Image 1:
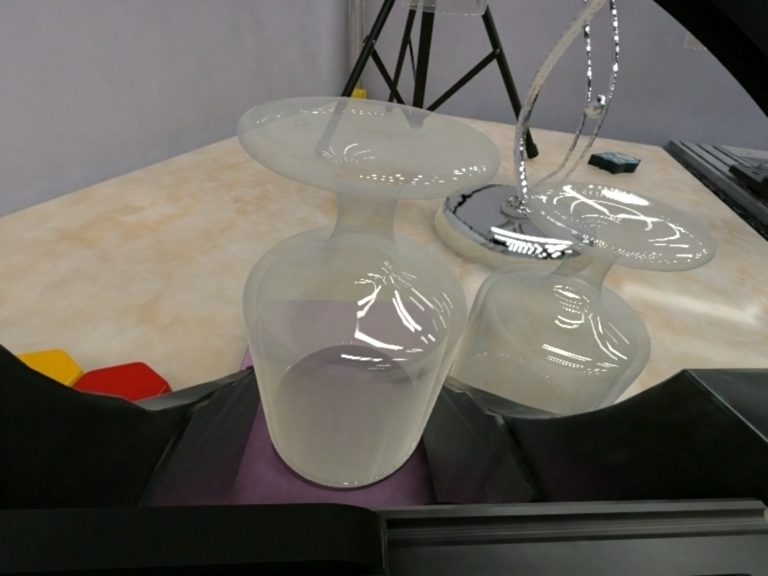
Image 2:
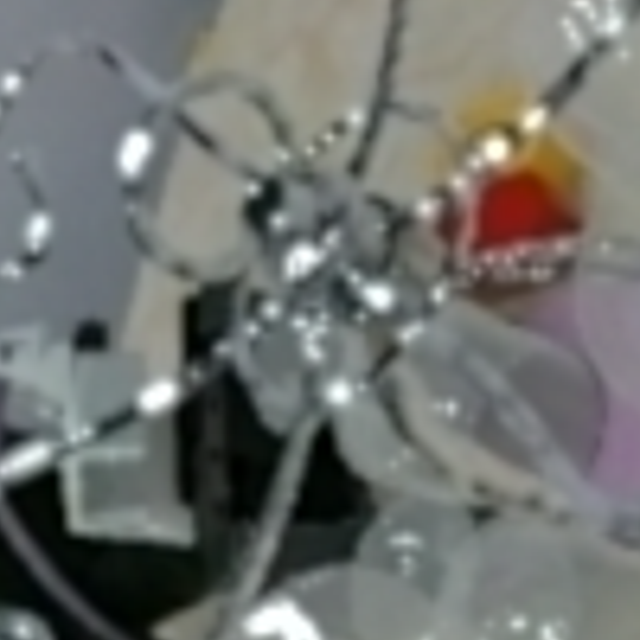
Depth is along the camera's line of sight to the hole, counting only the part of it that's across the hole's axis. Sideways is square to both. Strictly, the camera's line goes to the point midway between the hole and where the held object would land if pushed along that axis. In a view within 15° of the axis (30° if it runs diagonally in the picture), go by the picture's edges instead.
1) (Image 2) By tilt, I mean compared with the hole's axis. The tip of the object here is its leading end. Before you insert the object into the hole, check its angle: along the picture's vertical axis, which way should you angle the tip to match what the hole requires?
Down
